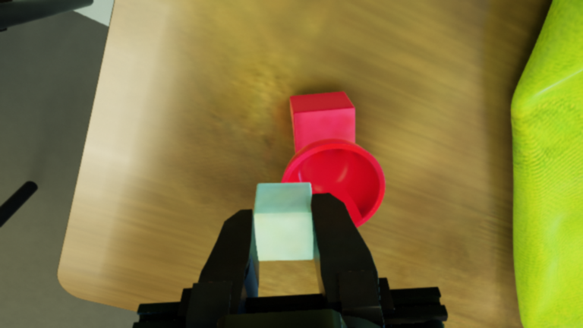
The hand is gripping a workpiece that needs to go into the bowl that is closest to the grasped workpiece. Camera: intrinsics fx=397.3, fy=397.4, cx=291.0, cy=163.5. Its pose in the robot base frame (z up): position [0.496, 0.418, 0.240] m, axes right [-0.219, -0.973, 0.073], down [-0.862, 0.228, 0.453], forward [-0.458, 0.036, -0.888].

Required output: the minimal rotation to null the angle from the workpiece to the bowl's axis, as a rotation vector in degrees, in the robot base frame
[3, 0, 0]
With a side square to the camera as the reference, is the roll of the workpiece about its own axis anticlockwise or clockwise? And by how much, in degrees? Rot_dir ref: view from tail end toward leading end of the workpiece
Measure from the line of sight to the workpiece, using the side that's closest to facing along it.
anticlockwise, 2°
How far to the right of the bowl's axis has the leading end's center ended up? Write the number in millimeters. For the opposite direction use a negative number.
-22.2
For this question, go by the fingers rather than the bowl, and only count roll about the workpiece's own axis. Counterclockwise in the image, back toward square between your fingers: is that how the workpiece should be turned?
Yes
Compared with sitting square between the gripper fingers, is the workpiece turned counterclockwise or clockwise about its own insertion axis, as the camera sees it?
Clockwise
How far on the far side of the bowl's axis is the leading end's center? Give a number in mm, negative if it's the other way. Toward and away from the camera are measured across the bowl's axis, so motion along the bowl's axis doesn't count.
0.2
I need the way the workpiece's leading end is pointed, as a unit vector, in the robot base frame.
[0.00, -0.06, -1.00]
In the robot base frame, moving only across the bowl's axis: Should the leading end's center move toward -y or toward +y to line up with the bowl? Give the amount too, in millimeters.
-y, 22.2 mm
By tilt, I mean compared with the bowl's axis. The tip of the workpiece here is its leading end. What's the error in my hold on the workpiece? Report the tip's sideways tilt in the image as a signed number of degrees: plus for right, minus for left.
4°
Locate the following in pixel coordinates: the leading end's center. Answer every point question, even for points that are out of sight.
(284, 205)
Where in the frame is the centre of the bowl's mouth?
(333, 192)
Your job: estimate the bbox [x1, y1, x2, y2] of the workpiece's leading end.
[257, 181, 310, 227]
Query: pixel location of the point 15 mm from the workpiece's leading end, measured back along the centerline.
(284, 225)
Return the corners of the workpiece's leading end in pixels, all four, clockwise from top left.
(257, 182), (310, 181), (310, 226), (259, 227)
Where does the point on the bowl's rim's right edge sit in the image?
(380, 182)
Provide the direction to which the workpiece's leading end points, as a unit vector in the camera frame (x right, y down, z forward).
[-0.01, -0.46, 0.89]
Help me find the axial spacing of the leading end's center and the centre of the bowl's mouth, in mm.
1.7 mm
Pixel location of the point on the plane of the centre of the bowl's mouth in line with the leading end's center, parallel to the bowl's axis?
(284, 202)
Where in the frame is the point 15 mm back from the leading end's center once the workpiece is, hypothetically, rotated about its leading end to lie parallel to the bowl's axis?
(286, 225)
